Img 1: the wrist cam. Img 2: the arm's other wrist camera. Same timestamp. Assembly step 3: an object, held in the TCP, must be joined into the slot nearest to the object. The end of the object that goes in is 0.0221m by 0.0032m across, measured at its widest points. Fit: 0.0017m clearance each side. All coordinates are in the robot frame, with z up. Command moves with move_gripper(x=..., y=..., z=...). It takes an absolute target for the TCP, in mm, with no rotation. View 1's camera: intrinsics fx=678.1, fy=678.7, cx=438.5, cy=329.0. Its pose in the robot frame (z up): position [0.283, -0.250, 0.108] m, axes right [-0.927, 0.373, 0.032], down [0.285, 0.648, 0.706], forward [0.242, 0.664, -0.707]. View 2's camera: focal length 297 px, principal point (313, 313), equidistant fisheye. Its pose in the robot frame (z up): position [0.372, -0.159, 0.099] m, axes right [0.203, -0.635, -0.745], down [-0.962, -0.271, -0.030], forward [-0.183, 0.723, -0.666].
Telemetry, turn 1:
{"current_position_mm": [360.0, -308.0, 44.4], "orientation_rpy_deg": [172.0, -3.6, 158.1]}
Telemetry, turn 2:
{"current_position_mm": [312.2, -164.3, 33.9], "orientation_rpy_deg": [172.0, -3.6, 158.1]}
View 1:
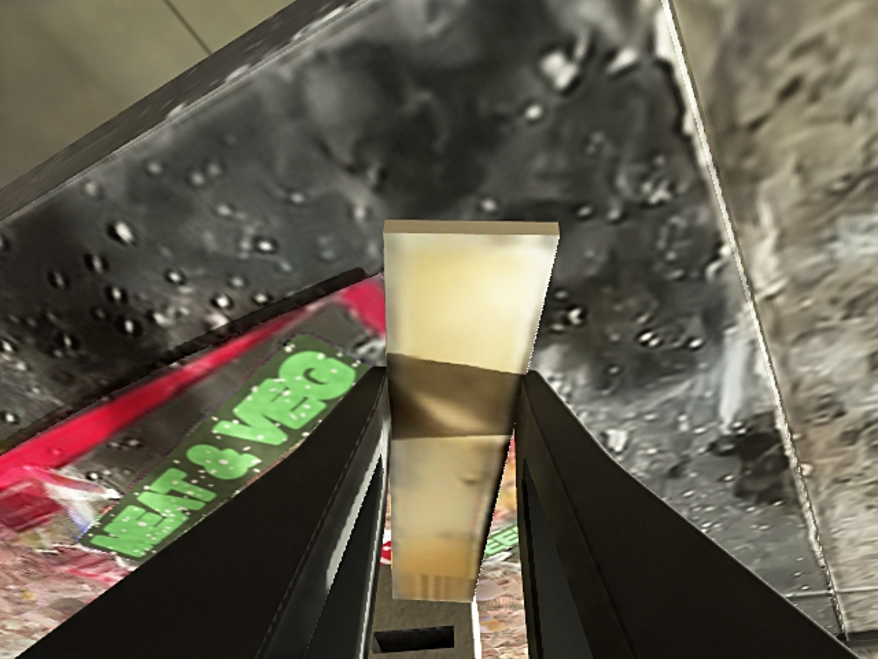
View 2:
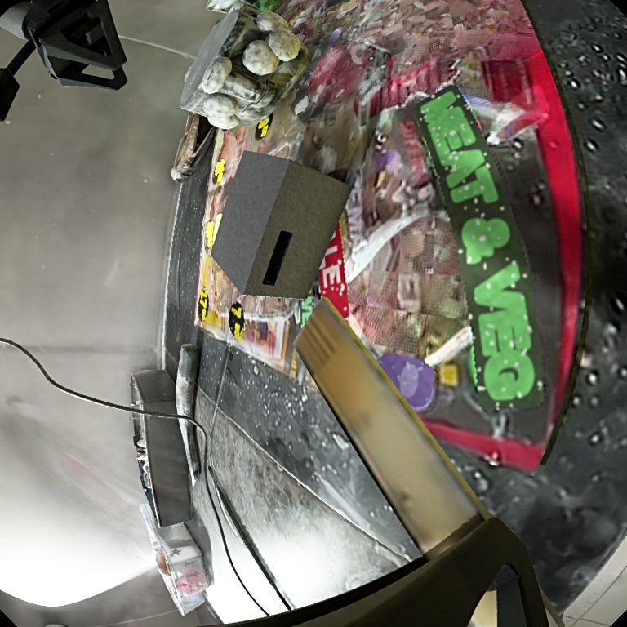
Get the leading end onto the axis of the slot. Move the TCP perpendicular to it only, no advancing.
move_gripper(x=321.9, y=-167.0, z=32.1)

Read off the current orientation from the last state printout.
[172.0, -3.6, 158.1]

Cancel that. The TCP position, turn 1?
[360.0, -308.0, 44.4]

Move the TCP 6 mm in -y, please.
move_gripper(x=312.2, y=-170.3, z=33.9)
